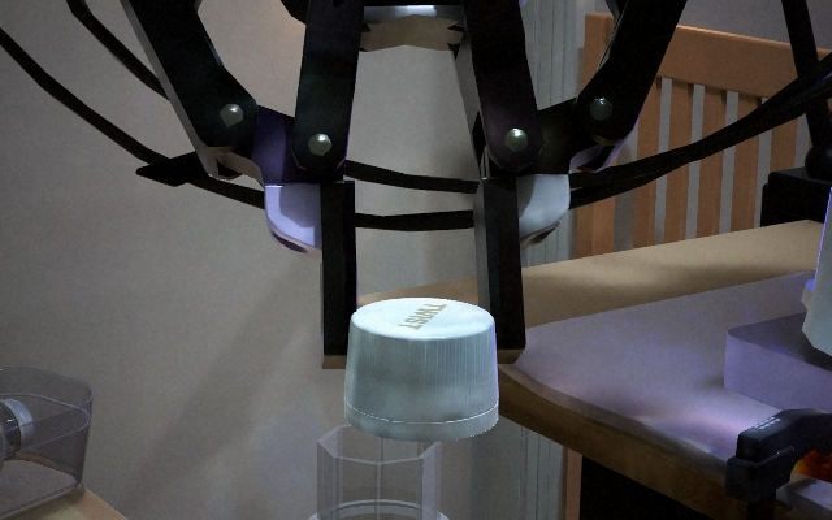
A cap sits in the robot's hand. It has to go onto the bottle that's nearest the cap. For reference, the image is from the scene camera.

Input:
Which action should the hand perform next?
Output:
Move the cap 8.7 mm left and 10.0 mm farther from the camera. Then slide it straight on.
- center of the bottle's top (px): [379, 441]
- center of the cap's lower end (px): [421, 414]
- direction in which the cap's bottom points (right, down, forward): [-0.02, 0.97, 0.26]
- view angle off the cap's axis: 70°
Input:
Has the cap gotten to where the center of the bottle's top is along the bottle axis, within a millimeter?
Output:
no
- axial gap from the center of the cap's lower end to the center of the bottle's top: 9.9 mm
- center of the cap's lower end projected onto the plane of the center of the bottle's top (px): [420, 459]
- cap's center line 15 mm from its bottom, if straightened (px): [422, 346]
